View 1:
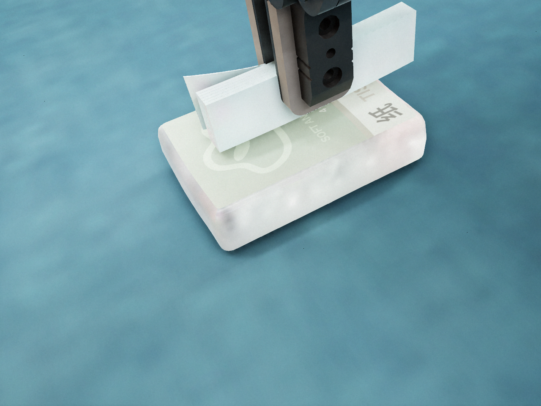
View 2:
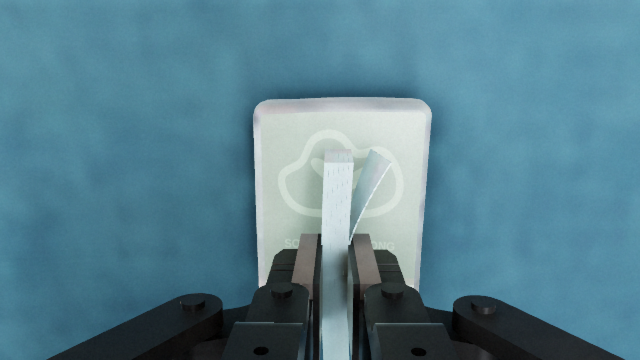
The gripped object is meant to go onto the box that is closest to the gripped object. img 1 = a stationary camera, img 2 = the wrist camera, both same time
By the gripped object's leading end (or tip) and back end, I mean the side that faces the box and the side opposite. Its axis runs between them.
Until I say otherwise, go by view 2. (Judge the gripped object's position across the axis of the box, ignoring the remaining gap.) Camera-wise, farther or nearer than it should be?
Farther

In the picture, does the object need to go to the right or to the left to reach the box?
It needs to go to the right.

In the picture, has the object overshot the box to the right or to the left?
It has overshot to the left.
